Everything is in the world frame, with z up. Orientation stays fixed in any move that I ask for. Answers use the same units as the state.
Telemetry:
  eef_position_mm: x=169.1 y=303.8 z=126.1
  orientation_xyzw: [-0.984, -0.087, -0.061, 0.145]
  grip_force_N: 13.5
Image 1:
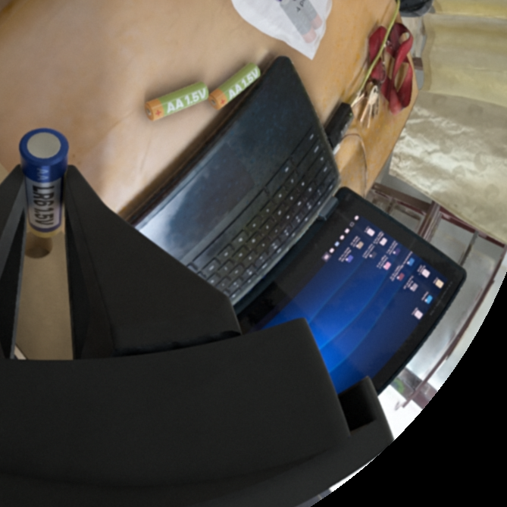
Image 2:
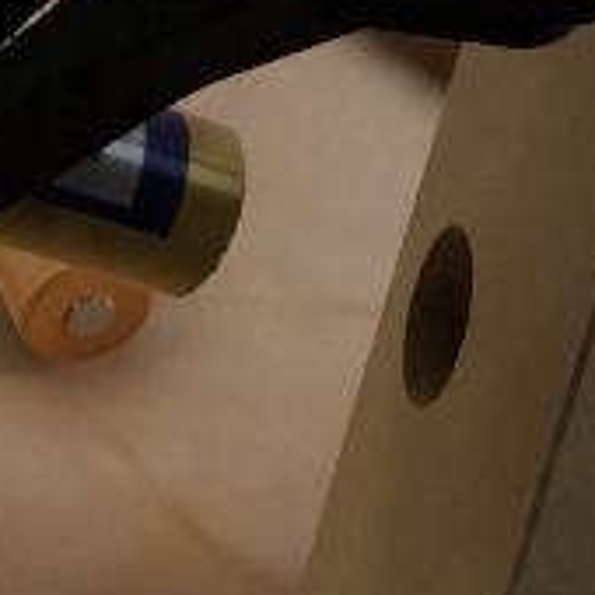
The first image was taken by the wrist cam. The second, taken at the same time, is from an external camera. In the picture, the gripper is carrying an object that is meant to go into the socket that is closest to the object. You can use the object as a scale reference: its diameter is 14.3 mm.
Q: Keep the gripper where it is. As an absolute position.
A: x=169.1 y=303.8 z=126.1

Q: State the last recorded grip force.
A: 13.5 N
